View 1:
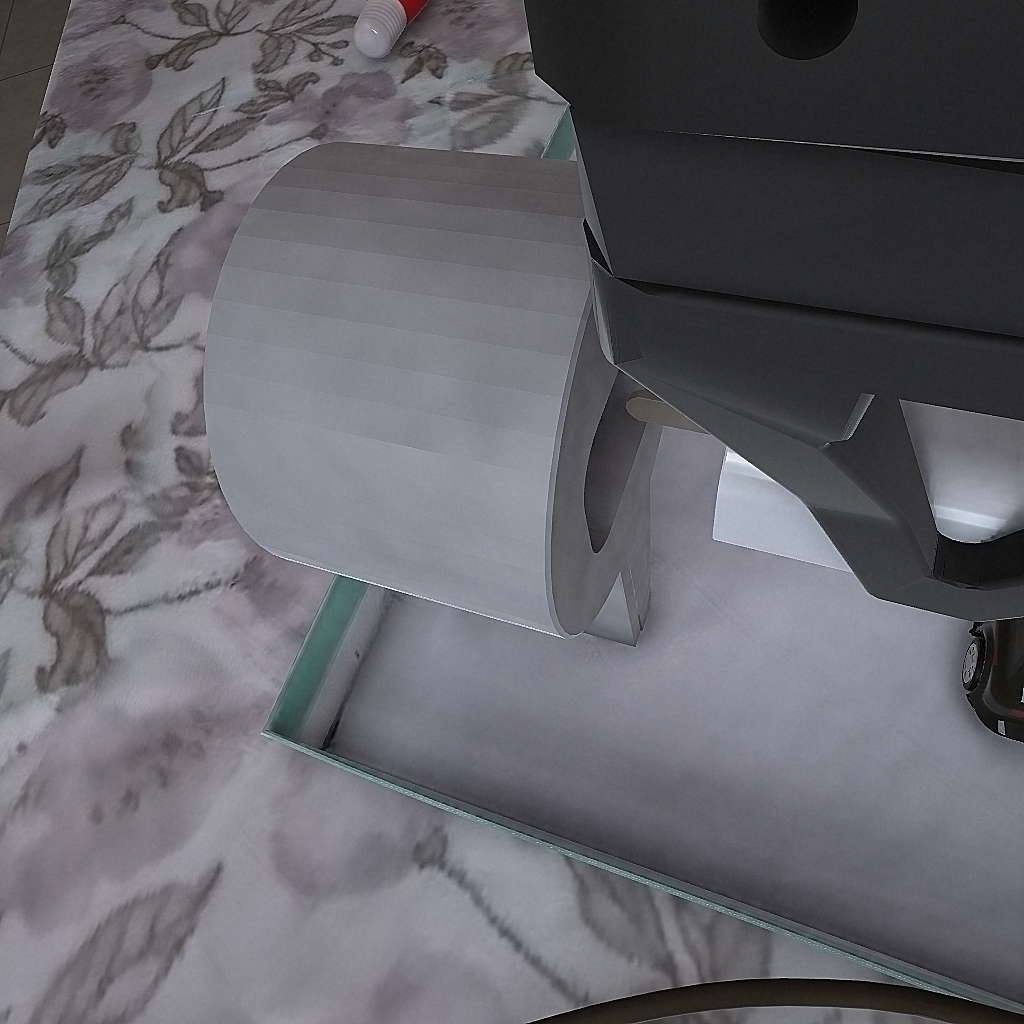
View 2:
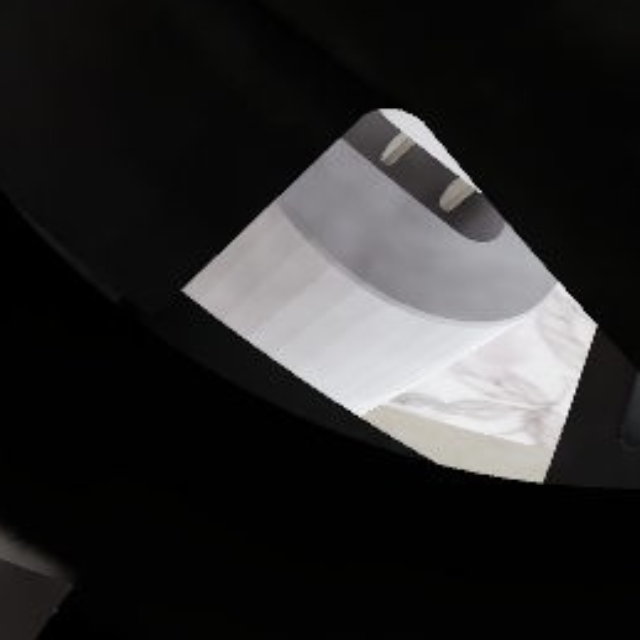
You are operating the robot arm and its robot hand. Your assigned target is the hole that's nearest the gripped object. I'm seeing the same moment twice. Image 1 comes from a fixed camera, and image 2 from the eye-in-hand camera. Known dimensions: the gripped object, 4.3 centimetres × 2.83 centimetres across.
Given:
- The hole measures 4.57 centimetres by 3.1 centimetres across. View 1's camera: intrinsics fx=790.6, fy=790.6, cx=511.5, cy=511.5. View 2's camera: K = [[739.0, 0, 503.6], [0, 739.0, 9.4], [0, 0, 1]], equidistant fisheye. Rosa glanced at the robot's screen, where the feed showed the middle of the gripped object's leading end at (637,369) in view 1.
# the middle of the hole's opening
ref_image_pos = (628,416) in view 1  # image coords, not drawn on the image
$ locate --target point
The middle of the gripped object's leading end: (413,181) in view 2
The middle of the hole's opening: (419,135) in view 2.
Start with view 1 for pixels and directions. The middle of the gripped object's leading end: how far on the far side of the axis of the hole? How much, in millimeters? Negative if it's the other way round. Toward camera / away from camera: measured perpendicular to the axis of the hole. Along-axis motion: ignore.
-13.7

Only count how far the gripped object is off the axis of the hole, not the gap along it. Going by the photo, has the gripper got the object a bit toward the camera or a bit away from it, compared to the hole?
A bit toward the camera, 13.7 mm.

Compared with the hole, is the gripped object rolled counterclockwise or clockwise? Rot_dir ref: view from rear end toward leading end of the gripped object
Counterclockwise

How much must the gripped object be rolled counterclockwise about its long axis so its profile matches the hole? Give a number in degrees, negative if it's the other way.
-2

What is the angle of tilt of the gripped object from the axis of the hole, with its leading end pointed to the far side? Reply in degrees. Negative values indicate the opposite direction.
-1

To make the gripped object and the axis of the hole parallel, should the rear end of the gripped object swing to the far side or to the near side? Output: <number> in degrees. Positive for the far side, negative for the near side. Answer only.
-1

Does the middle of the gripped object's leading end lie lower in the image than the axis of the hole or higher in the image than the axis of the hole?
Higher

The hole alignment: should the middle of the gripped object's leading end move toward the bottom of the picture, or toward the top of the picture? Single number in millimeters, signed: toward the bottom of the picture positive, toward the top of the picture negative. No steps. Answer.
7.7
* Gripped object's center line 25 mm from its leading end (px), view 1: (808,399)
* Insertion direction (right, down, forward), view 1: [-0.92, -0.22, 0.31]
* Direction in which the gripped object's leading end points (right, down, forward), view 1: [-0.93, -0.23, 0.30]
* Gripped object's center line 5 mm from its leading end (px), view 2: (431,165)
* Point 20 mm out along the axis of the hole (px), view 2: (488,70)
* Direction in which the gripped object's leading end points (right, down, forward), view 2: [-0.66, 0.65, 0.38]
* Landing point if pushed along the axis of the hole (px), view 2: (404,190)
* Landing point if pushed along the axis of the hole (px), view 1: (619,366)
